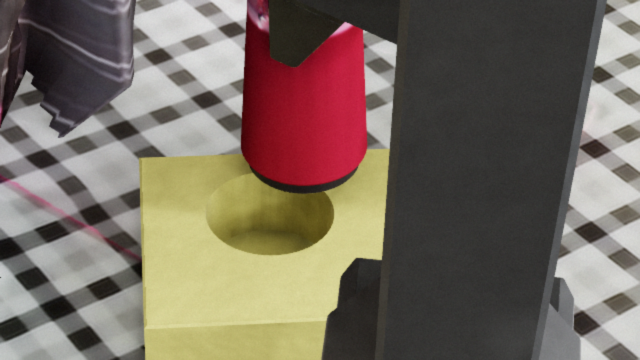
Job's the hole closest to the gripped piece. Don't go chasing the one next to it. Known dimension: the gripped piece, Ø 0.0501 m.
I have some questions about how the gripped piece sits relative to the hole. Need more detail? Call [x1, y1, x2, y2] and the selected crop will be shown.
[120, 10, 470, 360]
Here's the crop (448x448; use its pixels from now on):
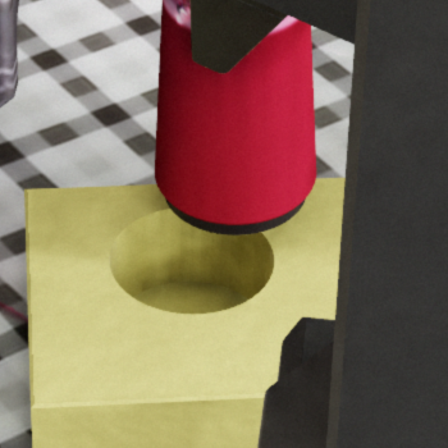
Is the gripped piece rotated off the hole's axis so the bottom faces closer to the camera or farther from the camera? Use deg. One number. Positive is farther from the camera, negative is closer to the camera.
0
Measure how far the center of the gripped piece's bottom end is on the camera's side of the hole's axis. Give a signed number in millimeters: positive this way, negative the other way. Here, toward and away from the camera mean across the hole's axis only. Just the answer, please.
-20
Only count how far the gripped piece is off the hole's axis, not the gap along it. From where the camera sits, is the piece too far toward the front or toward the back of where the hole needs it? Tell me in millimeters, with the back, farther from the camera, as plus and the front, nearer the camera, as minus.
+20 mm
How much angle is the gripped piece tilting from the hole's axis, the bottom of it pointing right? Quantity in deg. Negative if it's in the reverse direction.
1
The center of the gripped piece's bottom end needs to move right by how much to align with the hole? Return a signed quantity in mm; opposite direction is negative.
-13
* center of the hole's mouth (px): [191, 258]
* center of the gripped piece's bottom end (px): [235, 191]
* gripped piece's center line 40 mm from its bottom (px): [235, 87]
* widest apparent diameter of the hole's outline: 165 px
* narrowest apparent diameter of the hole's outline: 107 px
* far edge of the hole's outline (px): [193, 206]
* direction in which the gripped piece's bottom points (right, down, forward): [-0.01, 0.77, 0.64]
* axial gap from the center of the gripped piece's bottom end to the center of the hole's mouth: 11 mm
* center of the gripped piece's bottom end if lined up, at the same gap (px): [192, 231]
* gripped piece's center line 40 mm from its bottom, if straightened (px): [239, 87]
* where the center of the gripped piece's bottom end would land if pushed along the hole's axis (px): [234, 218]
